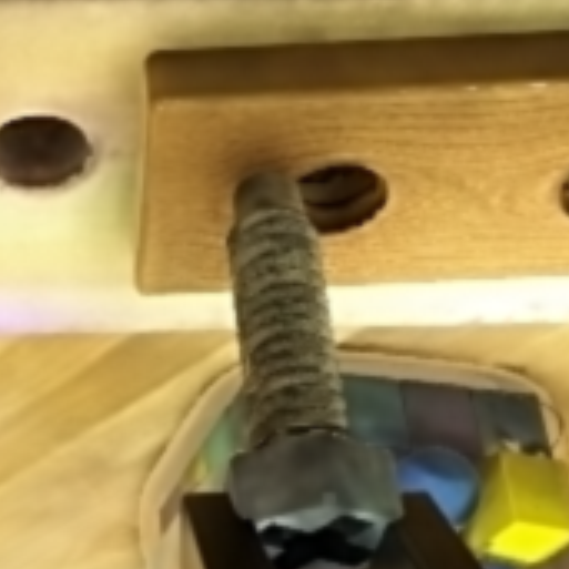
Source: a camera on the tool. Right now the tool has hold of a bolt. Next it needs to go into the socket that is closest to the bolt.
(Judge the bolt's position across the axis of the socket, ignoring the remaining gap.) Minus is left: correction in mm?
8.3 mm
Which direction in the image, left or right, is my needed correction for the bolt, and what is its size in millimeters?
Right, 8.3 mm
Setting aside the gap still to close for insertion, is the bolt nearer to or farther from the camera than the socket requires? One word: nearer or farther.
nearer
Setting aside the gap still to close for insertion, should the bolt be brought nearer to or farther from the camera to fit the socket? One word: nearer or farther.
farther
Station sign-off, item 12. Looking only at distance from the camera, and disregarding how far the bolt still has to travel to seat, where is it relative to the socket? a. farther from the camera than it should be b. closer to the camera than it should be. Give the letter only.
b
